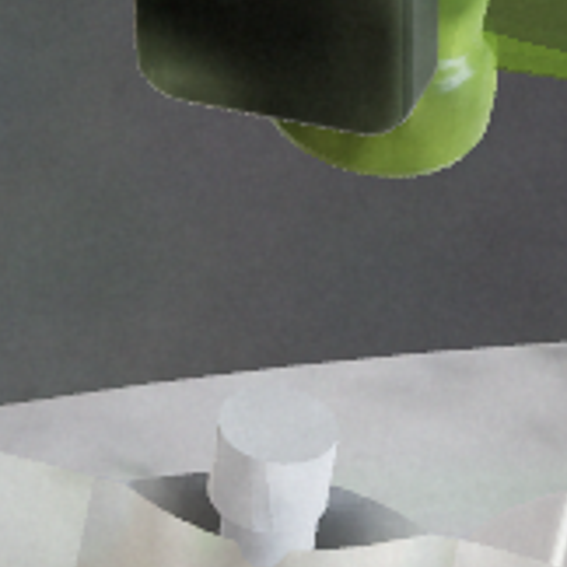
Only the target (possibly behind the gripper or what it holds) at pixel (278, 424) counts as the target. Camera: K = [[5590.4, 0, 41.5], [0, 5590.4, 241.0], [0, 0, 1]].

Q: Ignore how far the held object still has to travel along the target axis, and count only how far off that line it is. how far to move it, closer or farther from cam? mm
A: farther, 3 mm
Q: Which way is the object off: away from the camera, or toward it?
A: toward
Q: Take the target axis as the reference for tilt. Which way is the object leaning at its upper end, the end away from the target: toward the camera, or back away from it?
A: Toward the camera
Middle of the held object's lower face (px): (366, 117)
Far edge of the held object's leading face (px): (377, 48)
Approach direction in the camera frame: [-0.09, 0.78, 0.62]
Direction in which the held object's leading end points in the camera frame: [-0.16, 0.74, 0.66]
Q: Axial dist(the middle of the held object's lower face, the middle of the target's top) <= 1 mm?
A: No
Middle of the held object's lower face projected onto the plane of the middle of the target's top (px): (311, 450)
